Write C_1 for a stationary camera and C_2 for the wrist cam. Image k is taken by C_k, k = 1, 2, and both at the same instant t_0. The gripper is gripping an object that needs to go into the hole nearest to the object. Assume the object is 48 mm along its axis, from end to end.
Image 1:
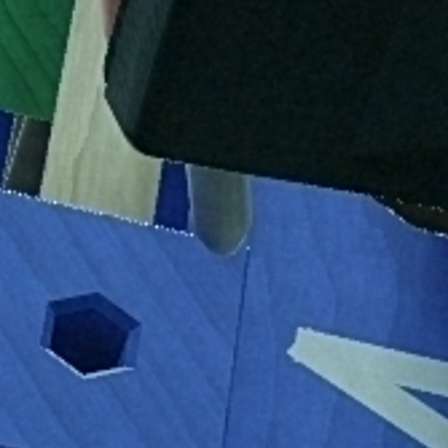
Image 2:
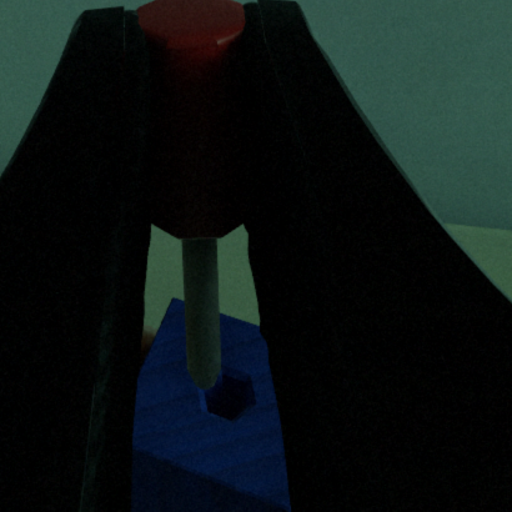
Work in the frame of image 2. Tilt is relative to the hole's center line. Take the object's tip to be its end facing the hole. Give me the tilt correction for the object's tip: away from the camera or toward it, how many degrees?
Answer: Away from the camera, 17°
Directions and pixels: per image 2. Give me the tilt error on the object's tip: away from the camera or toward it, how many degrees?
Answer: Toward the camera, 17°
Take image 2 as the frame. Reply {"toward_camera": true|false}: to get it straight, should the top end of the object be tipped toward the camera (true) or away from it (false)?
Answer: {"toward_camera": true}
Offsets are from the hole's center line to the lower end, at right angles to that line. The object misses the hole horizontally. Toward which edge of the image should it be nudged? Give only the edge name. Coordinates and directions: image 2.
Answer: right
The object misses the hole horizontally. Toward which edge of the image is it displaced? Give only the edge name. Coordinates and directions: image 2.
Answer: left
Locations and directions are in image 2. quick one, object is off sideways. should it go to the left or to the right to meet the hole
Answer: to the right
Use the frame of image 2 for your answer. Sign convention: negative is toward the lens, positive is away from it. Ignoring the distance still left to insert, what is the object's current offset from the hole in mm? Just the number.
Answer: -6.5
